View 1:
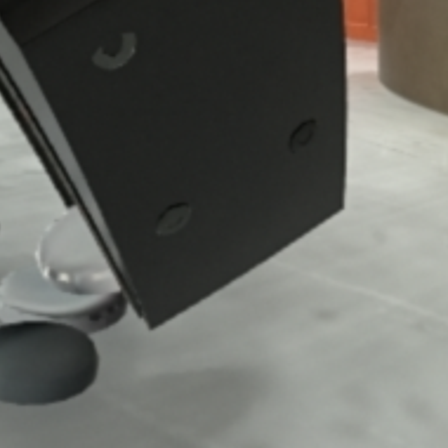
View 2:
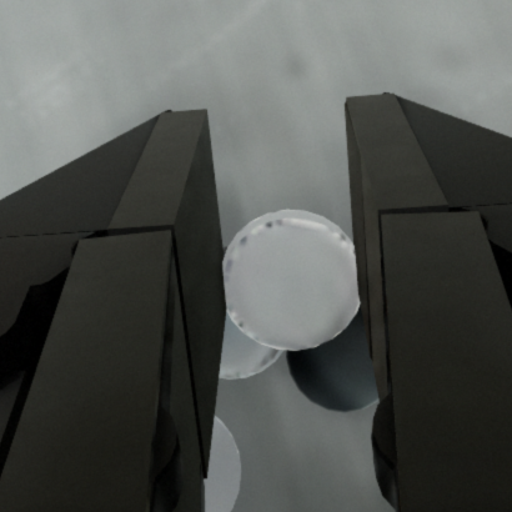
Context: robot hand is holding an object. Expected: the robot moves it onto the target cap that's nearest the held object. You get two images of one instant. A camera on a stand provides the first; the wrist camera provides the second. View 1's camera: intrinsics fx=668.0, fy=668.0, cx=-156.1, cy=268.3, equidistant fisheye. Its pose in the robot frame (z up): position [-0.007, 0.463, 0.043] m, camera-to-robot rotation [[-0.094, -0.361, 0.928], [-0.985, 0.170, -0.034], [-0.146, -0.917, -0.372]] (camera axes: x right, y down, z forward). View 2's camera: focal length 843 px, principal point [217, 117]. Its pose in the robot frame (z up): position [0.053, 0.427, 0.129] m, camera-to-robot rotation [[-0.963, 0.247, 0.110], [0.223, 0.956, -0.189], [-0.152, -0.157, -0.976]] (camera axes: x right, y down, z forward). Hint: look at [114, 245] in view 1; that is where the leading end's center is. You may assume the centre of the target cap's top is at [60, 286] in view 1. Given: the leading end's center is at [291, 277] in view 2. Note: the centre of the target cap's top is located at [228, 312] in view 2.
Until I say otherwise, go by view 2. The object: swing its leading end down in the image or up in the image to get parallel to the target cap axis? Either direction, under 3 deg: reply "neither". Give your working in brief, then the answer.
Leading end at [291, 277]
10 mm back along its center line: [294, 306]
If it were straight, that would be at [285, 280]
The difference has a component of 26.4 px down in the image
At about 8.23 px/mm, that's 26.4 / 8.23 = 3.2 mm
Its rear end leans asin(3.2 / 10) = 19° that way, so its leading end points up in the image
Answer: down
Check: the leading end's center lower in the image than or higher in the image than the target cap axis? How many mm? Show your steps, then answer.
Leading end at [291, 277], target cap at [228, 312]
Gap along the axis ≈ 9.5 mm
Pushed straight on, it lands at [295, 275]
Its miss has a component of 36.9 px up in the image
Scale that way ≈ 6.95 px/mm
Offset = 36.9 / 6.95 = 5.3 mm
Answer: 5.3 mm higher
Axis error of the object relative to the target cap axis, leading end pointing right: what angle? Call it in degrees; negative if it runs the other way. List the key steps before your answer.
Leading end at [291, 277]
10 mm back along its center line: [294, 306]
If it were straight, that would be at [285, 280]
The difference has a component of 8.6 px right
At about 8.08 px/mm, that's 8.6 / 8.08 = 1.1 mm
Its rear end leans asin(1.1 / 10) = 6° that way, so its leading end points left
Answer: -6
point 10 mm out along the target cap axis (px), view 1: [58, 218]
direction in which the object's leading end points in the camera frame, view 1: [0.47, 0.79, 0.39]
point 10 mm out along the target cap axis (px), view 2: [218, 317]
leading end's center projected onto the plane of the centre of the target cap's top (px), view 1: [113, 314]
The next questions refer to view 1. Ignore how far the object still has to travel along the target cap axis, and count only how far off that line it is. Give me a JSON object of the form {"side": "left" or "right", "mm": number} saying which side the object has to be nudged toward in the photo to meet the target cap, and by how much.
{"side": "left", "mm": 7.2}
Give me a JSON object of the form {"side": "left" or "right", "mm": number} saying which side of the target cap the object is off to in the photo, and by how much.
{"side": "right", "mm": 7.2}
